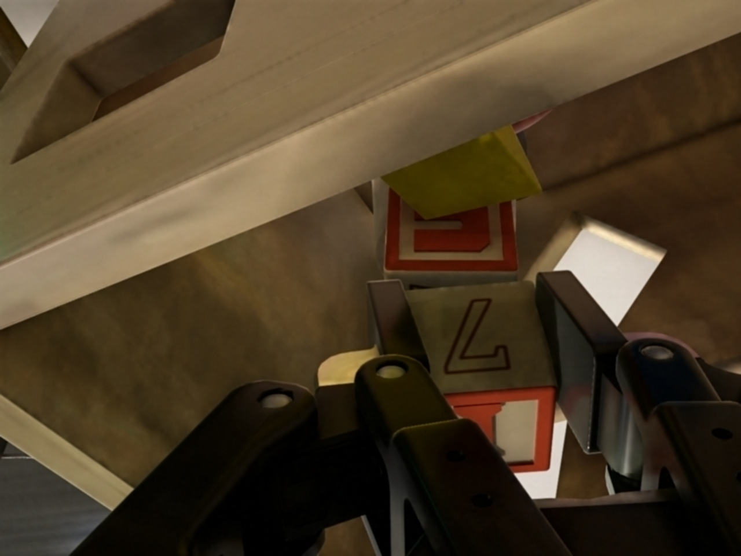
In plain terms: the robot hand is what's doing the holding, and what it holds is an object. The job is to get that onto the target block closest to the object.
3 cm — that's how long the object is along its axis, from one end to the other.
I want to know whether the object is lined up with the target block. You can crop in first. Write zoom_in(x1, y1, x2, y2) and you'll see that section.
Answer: zoom_in(300, 190, 610, 500)
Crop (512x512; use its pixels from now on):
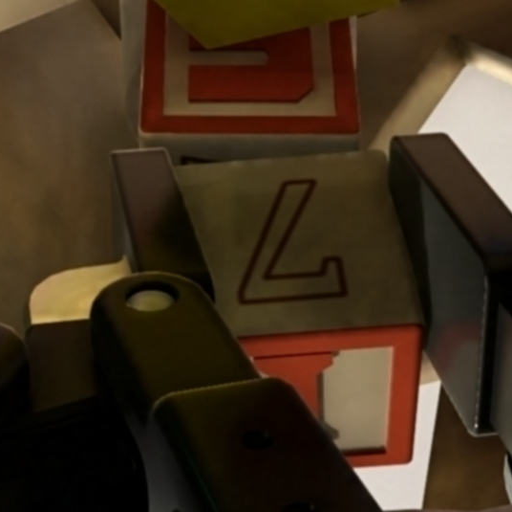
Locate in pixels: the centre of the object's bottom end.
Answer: [274, 230]
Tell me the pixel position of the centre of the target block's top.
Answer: [247, 207]
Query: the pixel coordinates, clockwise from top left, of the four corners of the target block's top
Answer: [137, 130], [363, 131], [346, 276], [144, 274]
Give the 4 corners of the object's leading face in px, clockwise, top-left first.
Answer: [160, 163], [386, 144], [378, 290], [175, 306]
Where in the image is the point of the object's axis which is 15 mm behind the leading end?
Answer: [286, 314]
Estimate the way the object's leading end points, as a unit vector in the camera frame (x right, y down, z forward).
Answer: [-0.02, -0.69, 0.72]
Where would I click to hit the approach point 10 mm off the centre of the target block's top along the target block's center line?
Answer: [248, 262]
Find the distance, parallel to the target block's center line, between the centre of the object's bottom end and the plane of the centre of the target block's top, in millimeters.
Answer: 3.0 mm
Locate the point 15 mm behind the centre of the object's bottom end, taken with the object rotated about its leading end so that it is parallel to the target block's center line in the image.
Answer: [277, 316]
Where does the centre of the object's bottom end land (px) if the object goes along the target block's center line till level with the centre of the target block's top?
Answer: [274, 214]
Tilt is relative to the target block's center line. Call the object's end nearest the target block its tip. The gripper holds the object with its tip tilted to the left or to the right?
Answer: The tip is tilted to the left.
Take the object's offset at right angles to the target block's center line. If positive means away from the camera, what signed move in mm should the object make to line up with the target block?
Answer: -1.6 mm
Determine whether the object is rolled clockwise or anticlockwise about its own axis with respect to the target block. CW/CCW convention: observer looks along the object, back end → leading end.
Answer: anticlockwise
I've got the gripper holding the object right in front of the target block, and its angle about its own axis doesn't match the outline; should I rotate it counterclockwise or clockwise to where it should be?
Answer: Rotate it 3° clockwise.
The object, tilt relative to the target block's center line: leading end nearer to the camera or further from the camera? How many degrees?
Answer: 1° further
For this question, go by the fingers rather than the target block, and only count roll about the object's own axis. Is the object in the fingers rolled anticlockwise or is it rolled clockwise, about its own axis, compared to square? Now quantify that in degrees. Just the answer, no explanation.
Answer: 6° anticlockwise
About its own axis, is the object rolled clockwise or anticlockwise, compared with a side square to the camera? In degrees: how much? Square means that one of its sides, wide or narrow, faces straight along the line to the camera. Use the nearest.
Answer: 4° clockwise
